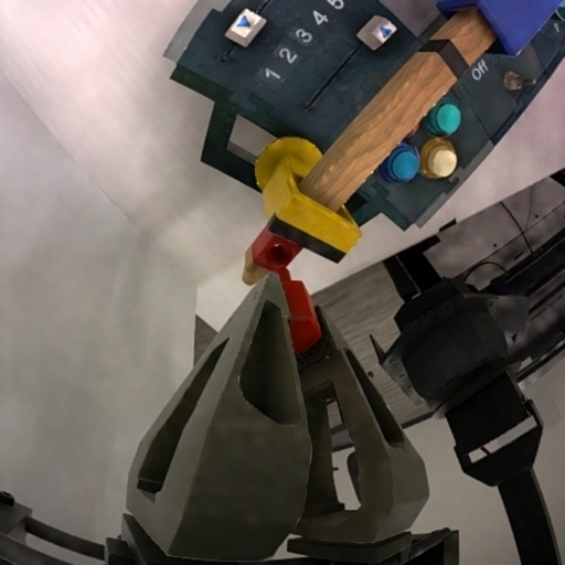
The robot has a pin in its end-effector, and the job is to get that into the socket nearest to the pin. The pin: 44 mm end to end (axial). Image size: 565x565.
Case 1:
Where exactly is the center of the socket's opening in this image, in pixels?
[278, 254]

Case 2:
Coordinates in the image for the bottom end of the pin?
[280, 268]

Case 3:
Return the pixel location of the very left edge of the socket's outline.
[266, 257]

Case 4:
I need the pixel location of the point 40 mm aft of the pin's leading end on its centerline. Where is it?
[292, 329]

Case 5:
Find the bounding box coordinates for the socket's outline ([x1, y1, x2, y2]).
[266, 244, 291, 264]

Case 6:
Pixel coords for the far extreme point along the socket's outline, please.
[280, 264]

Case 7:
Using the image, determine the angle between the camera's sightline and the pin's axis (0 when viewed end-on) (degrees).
31 degrees

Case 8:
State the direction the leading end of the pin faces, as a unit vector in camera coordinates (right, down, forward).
[-0.10, -0.55, 0.83]

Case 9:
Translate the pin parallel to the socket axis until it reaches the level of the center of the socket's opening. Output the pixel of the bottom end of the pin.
[279, 259]

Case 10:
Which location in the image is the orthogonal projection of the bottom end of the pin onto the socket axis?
[280, 263]

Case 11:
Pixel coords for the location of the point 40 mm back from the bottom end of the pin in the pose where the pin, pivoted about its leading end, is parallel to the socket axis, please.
[293, 340]

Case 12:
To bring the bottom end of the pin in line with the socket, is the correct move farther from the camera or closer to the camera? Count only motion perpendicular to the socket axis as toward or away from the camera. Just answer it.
closer

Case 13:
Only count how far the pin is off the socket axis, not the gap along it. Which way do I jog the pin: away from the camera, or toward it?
toward

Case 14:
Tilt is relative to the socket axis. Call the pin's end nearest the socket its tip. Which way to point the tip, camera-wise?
Toward the camera.

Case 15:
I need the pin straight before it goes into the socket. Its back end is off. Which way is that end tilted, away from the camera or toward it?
Toward the camera.
